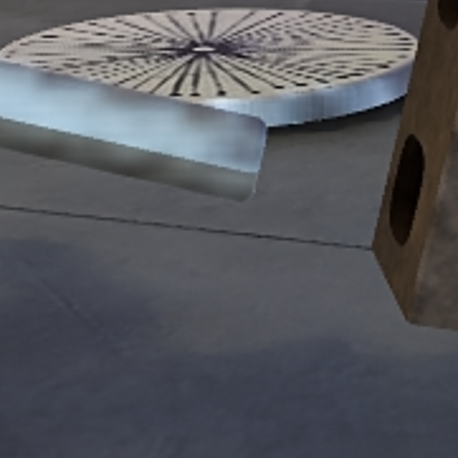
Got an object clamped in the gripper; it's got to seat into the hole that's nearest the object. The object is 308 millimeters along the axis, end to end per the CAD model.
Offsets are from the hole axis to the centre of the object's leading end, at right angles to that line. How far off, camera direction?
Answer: 5.4 mm too far from the camera.
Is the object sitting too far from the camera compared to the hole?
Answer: Yes
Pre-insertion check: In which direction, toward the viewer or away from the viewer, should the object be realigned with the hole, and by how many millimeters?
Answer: Toward the viewer, 5.4 mm
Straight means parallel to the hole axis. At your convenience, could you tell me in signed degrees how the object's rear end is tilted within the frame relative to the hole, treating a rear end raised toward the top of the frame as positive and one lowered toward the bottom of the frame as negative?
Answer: +2°
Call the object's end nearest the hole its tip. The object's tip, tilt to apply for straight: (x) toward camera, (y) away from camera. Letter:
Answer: y
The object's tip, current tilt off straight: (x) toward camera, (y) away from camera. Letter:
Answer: x
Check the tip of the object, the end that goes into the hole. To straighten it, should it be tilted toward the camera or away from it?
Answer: Away from it
